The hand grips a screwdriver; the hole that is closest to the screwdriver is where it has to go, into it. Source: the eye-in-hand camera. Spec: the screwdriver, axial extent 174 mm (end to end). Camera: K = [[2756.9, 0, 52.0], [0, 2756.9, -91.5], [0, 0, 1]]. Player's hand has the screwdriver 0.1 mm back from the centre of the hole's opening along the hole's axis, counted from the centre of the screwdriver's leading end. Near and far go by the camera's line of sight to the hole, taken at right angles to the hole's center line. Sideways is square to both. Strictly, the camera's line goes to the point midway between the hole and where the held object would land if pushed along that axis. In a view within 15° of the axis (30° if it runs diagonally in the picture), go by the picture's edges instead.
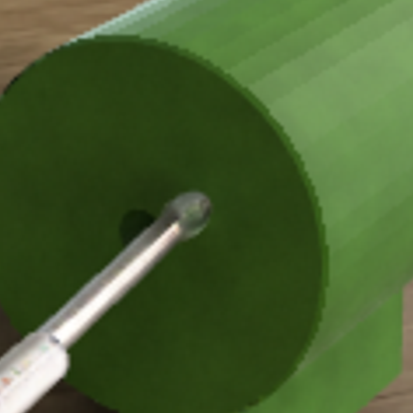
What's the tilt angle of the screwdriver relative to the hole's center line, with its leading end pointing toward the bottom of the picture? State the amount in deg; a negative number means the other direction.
-5
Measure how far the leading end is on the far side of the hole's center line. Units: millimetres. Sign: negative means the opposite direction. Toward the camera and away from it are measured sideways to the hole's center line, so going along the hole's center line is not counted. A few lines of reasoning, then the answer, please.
Leading end at (197, 205), hole at (140, 233)
Gap along the axis ≈ 0.1 mm
Pushed straight in, it lands at (198, 205)
Its miss has a component of 64.0 px nearer to the camera
Scale that way ≈ 8.3 px/mm
Offset = 64.0 / 8.3 = 7.7 mm
So: -7.7
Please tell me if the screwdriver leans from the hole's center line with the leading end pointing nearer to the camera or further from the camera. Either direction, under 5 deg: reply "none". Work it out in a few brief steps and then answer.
If it were straight, the screwdriver would be seen about 34° from end-on
It's seen about 34° from end-on
Its rear end leans 34 - 34 = 0°
So: none
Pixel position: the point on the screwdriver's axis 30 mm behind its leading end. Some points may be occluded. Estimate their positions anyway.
(57, 331)
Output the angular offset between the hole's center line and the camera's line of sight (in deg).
35 deg
